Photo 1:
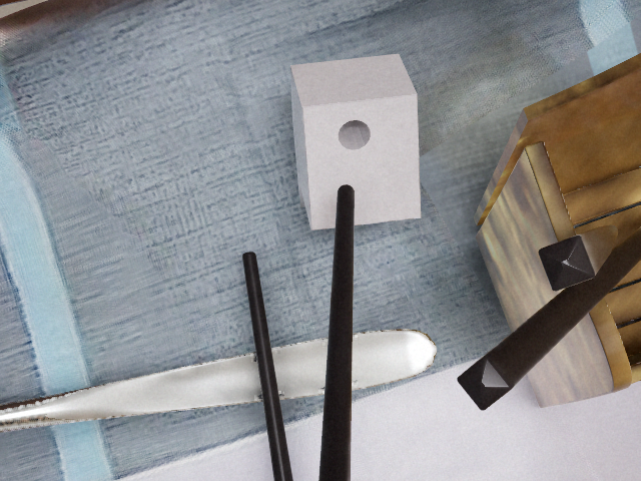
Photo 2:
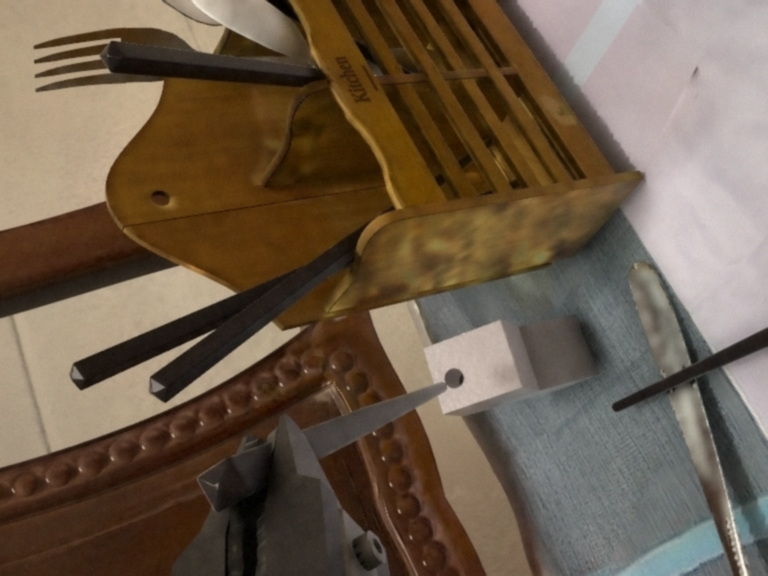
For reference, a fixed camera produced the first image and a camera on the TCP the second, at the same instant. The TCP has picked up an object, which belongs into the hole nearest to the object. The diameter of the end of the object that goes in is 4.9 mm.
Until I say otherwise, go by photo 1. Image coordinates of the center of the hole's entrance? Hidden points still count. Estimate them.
(354, 135)

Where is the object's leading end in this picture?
(346, 190)

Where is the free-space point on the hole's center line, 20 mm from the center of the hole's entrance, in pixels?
(365, 166)

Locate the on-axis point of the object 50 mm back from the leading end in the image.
(341, 315)

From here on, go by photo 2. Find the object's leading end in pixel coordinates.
(442, 387)

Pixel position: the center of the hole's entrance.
(454, 378)

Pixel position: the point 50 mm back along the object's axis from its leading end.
(421, 396)

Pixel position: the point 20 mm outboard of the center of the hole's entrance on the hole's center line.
(439, 375)

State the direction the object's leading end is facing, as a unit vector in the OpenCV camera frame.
[0.21, 0.04, 0.98]

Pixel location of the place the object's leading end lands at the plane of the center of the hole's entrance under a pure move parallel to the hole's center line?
(462, 390)

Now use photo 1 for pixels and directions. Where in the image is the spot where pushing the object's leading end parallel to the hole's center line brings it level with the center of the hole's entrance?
(332, 144)

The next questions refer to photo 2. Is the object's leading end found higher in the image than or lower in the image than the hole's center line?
lower

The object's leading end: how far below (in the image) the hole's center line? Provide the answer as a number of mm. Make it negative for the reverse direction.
4.6

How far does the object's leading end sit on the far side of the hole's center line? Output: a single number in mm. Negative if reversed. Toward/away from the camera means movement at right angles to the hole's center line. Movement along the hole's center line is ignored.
-4.9

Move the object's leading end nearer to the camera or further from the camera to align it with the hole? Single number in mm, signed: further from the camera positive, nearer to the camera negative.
4.9

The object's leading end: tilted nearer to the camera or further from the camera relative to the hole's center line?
further

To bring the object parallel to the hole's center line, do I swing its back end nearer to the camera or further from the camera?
further
